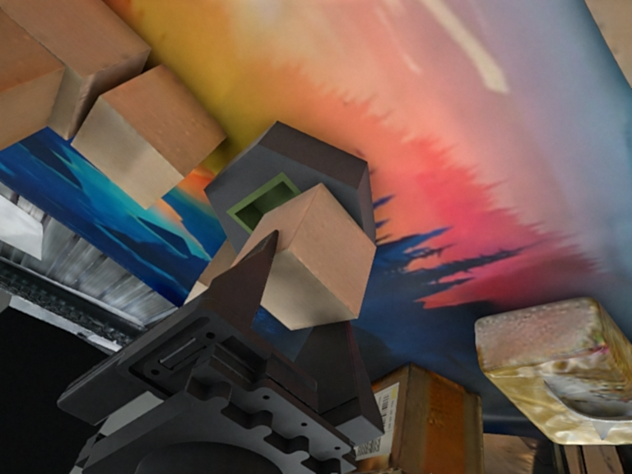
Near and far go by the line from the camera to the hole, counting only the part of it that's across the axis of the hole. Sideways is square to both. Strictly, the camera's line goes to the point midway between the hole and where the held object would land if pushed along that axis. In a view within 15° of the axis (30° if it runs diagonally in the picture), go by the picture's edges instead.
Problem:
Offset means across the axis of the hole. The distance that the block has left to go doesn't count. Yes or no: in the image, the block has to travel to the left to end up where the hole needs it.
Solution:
Yes
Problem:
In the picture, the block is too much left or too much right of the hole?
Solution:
Too much right
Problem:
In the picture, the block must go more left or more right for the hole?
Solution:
More left
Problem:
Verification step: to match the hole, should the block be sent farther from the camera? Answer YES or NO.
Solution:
YES
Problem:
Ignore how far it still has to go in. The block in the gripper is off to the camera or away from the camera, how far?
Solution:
To the camera, 15.8 mm.
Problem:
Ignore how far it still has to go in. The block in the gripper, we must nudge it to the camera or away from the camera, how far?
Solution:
Away from the camera, 15.8 mm.
